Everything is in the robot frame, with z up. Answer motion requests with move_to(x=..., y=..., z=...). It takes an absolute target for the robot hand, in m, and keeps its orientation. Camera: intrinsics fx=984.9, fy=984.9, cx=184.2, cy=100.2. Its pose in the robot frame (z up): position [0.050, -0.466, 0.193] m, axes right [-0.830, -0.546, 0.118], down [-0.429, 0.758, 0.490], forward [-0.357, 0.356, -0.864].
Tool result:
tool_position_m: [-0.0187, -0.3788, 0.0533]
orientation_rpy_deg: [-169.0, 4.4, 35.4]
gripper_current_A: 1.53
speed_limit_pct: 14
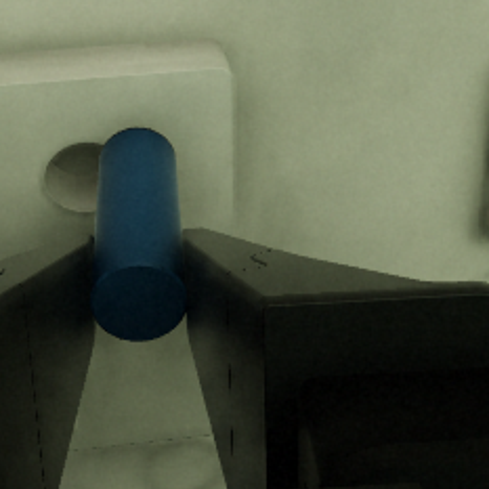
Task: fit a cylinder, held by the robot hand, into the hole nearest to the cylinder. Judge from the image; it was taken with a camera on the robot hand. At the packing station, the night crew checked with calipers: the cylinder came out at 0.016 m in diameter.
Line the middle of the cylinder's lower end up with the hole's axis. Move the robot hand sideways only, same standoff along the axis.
move_to(x=-0.0121, y=-0.3692, z=0.0533)
